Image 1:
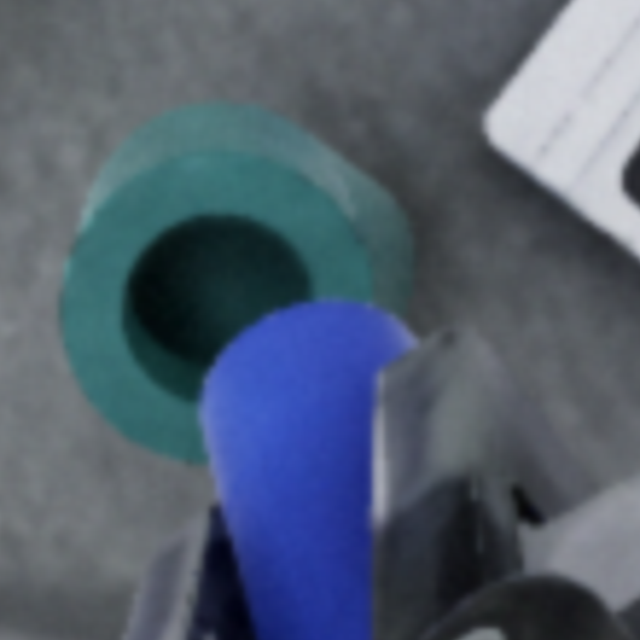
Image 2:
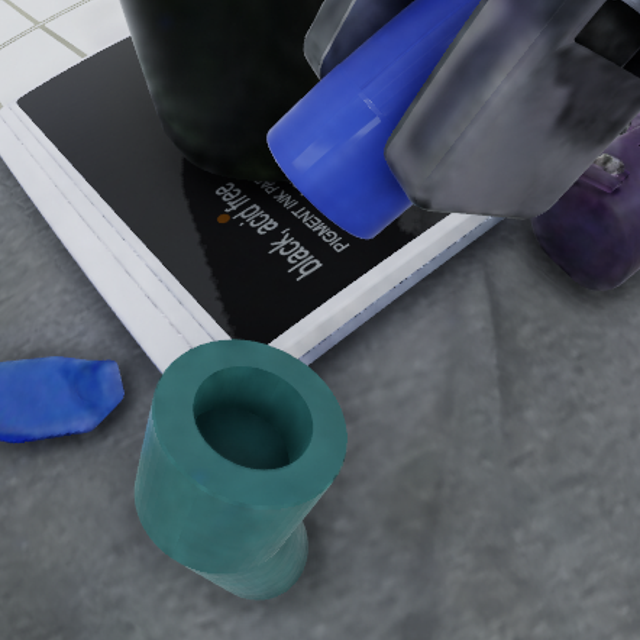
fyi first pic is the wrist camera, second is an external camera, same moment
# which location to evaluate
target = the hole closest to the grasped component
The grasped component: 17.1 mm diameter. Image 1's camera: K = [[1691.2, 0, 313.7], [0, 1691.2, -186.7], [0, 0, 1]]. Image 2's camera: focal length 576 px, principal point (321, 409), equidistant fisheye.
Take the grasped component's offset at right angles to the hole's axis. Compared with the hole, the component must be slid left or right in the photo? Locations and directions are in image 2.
Right
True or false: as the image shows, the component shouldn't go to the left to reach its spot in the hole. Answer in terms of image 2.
True
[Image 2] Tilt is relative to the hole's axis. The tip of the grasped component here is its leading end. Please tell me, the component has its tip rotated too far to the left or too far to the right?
Too far to the left.
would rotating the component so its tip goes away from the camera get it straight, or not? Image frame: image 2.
yes
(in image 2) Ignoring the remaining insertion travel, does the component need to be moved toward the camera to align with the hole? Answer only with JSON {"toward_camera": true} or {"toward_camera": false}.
{"toward_camera": true}
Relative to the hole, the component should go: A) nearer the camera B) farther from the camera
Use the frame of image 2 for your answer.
A
